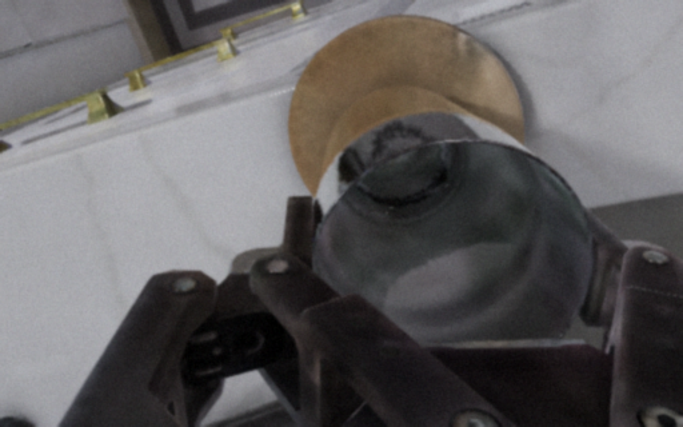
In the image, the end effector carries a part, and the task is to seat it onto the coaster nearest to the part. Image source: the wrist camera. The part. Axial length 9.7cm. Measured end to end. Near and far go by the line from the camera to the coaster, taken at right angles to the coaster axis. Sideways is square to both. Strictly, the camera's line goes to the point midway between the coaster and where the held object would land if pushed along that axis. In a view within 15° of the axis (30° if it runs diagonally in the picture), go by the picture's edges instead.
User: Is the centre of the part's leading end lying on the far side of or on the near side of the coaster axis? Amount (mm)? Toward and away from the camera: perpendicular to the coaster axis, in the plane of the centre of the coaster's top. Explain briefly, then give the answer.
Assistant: Leading end at (396, 154), coaster at (399, 142)
Gap along the axis ≈ 11.4 mm
Pushed straight on, it lands at (401, 143)
Its miss has a component of 0.8 px to the far side
Scale that way ≈ 2.28 px/mm
Offset = 0.8 / 2.28 = 0.4 mm
Answer: Far side, 0.4 mm
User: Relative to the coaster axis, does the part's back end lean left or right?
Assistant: Right
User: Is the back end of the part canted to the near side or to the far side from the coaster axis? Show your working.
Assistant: Leading end at (396, 154)
50 mm back along its center line: (417, 199)
If it were straight, that would be at (370, 211)
The difference has a component of 28.0 px to the near side
At about 2.8 px/mm, that's 28.0 / 2.8 = 10.0 mm
Its back end leans asin(10.0 / 50) = 12° that way, so its leading end points to the far side
Answer: Near side
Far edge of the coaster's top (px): (357, 233)
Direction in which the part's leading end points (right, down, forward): [-0.04, -0.38, 0.93]
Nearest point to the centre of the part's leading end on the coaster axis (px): (394, 152)
